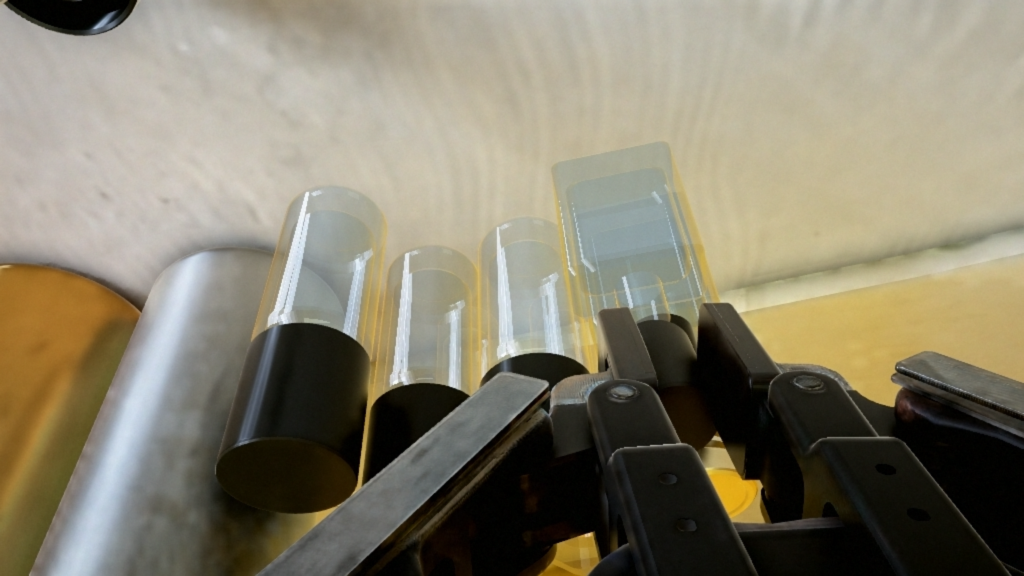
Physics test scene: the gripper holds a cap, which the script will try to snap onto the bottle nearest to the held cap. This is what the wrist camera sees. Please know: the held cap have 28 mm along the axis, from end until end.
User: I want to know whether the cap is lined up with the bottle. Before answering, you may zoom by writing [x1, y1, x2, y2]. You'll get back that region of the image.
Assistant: [530, 240, 810, 520]
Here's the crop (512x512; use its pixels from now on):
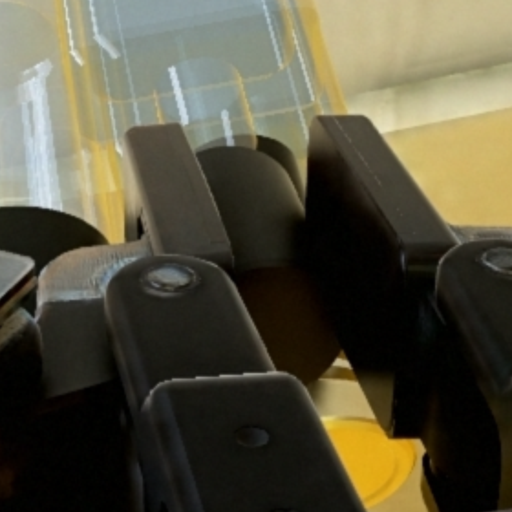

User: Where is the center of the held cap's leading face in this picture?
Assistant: (223, 208)

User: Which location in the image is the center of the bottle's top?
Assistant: (211, 148)

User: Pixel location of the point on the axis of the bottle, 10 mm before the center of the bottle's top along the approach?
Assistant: (223, 203)

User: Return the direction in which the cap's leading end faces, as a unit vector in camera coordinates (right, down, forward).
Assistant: [-0.02, -0.45, 0.89]

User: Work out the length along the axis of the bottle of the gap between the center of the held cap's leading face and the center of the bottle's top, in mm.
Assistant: 8.8 mm

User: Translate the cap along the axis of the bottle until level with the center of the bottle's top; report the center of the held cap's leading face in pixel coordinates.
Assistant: (212, 160)

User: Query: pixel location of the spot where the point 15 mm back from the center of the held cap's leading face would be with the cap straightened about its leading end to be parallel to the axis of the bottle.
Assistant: (243, 300)

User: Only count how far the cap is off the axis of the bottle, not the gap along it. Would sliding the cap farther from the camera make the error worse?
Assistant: Yes

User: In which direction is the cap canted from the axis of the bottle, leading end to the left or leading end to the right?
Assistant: left

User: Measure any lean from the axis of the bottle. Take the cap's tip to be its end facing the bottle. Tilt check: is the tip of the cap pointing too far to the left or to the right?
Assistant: left

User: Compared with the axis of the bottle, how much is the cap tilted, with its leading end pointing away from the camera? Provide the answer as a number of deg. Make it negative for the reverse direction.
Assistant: 17

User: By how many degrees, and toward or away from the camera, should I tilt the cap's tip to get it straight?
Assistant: 17 degrees, toward the camera.

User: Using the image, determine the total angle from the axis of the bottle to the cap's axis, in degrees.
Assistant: 18°
